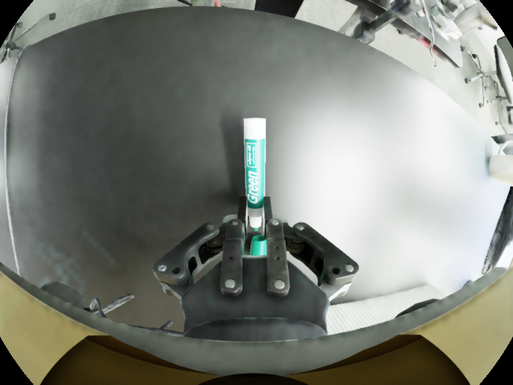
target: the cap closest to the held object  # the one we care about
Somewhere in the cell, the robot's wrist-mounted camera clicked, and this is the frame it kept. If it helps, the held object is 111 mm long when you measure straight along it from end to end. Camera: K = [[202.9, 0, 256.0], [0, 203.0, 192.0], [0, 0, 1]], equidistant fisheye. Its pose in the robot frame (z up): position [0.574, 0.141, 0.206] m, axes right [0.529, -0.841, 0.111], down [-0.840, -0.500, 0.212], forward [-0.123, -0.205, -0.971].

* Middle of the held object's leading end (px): (255, 230)
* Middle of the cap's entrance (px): (259, 238)
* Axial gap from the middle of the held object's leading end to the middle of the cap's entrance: 10.4 mm
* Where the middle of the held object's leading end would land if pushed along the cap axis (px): (255, 239)
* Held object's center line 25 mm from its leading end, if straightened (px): (255, 207)

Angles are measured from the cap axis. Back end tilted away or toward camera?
toward

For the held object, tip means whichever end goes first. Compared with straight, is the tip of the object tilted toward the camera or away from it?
The tip is tilted 12° away from the camera.

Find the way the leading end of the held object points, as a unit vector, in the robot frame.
[-0.81, -0.54, -0.20]

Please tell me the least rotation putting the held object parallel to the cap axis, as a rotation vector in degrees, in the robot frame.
[-6, 10, -2]

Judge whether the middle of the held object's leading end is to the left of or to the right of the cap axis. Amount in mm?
4.0 mm left

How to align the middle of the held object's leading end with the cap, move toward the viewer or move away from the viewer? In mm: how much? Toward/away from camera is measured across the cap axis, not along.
Can't tell exactly from this view: somewhere between 3.0 mm toward and 9.0 mm away. A closer look or another angle would help.

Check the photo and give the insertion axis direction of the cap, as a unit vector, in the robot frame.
[-0.85, -0.53, 0.00]
